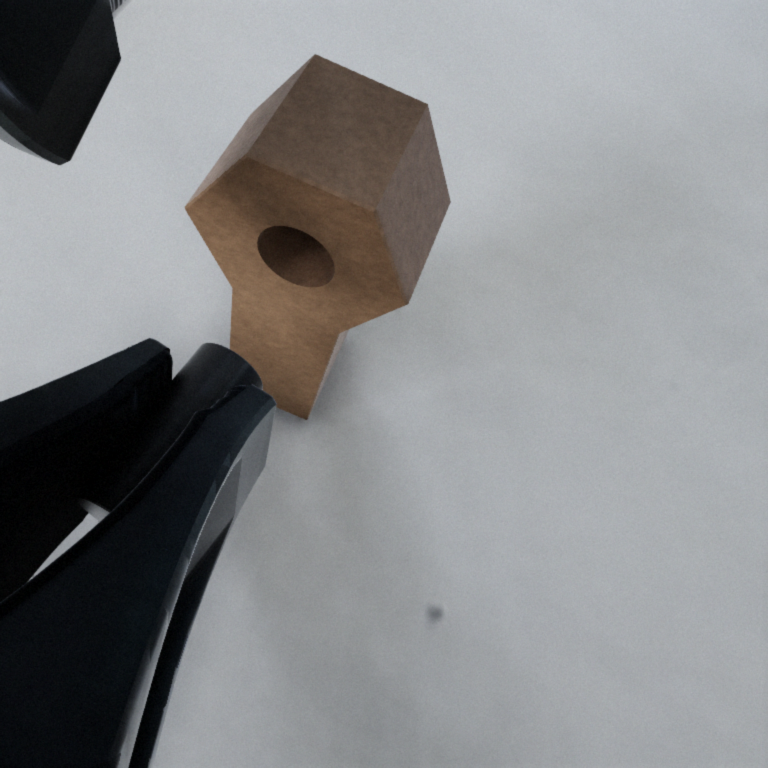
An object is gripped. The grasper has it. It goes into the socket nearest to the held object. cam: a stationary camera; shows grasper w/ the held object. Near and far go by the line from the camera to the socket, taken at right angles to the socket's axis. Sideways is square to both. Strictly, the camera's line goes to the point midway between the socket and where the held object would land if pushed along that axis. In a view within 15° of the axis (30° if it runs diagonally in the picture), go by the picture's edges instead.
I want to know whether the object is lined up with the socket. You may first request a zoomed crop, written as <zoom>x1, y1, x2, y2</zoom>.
<zoom>150, 190, 480, 520</zoom>
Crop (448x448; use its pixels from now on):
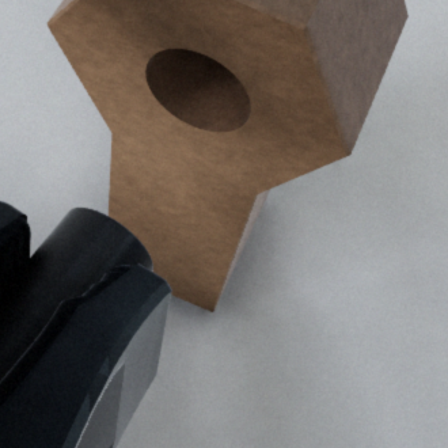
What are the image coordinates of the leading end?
x=110, y=242
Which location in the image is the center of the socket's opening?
x=198, y=92
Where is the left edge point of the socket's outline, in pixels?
x=147, y=62
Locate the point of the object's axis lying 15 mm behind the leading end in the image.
x=47, y=323
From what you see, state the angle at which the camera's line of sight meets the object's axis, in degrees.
66
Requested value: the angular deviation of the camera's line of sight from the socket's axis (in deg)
53
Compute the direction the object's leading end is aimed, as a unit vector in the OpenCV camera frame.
[0.46, -0.74, 0.50]
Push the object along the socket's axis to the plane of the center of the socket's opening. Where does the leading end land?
x=177, y=121
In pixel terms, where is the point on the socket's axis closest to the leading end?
x=128, y=216
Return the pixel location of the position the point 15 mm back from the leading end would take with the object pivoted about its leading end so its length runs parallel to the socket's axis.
x=62, y=329
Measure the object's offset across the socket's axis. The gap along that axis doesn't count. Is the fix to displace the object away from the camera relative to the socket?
No
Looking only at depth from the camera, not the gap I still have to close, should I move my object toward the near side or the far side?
Toward the near side.
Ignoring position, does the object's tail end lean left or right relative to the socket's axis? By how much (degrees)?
8° left
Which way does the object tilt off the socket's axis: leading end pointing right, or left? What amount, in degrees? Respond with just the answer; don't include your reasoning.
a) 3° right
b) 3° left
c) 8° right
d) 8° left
c
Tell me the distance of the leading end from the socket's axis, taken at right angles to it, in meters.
0.0091
